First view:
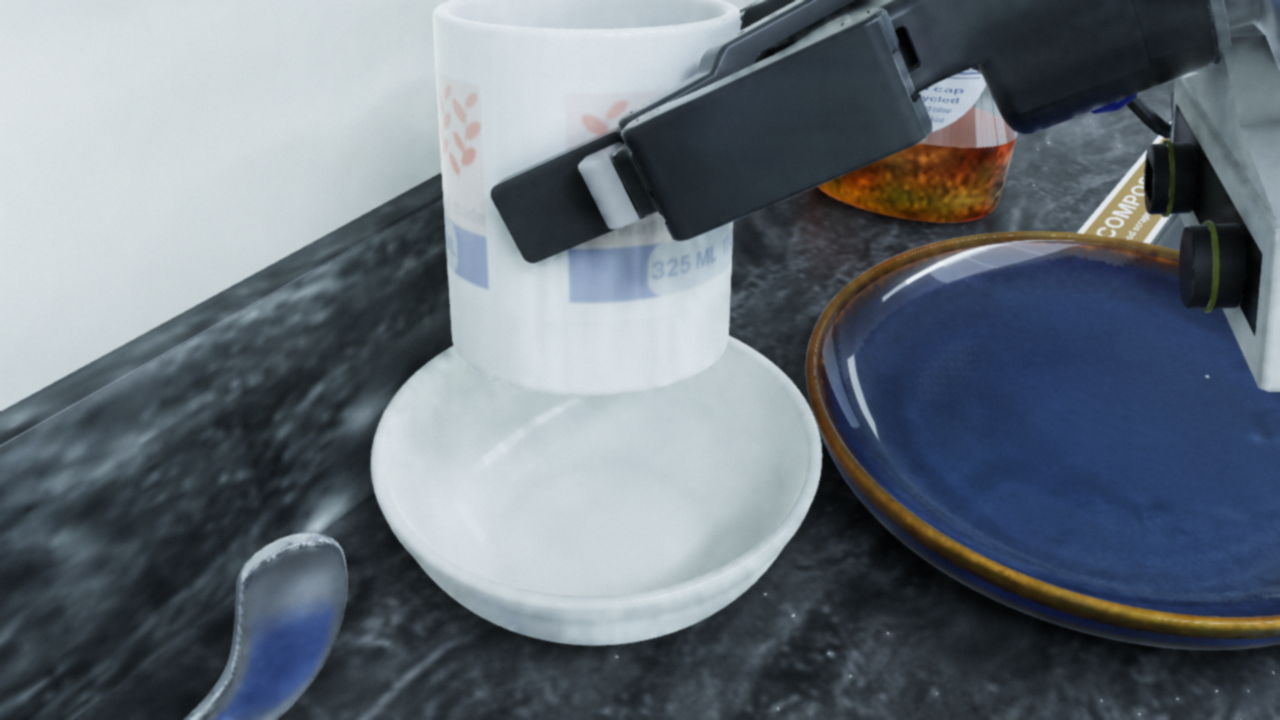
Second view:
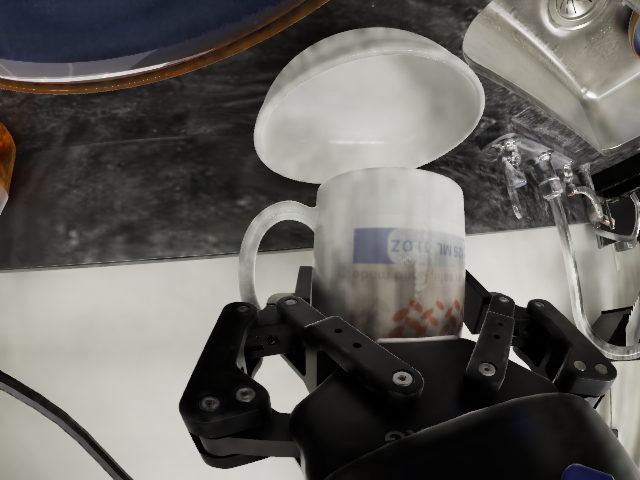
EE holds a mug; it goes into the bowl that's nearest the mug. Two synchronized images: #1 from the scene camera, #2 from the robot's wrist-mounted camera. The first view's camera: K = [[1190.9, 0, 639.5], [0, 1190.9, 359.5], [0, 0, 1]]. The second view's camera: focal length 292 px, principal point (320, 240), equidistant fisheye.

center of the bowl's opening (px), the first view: (596, 434)
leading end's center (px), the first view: (591, 338)
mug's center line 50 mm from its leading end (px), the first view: (589, 174)
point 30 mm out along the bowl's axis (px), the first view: (595, 358)
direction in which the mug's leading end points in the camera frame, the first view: [-0.01, 0.91, 0.41]
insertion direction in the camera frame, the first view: [-0.01, 0.80, 0.60]
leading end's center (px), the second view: (390, 194)
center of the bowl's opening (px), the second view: (374, 137)
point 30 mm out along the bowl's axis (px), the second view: (386, 182)
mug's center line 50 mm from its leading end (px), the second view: (388, 285)
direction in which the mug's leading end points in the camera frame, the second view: [0.06, -0.99, 0.15]
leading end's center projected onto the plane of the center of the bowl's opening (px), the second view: (375, 138)
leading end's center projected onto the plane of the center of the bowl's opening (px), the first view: (593, 434)
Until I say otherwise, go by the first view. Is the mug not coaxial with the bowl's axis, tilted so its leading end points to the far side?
no
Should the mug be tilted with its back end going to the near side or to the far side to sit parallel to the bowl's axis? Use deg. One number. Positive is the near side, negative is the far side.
12.8
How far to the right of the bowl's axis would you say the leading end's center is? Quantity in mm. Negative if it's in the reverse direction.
-1.1
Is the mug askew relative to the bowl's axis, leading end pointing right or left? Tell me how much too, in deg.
left, 0.7 degrees
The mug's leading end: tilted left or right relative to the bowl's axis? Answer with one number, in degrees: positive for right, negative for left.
-0.7
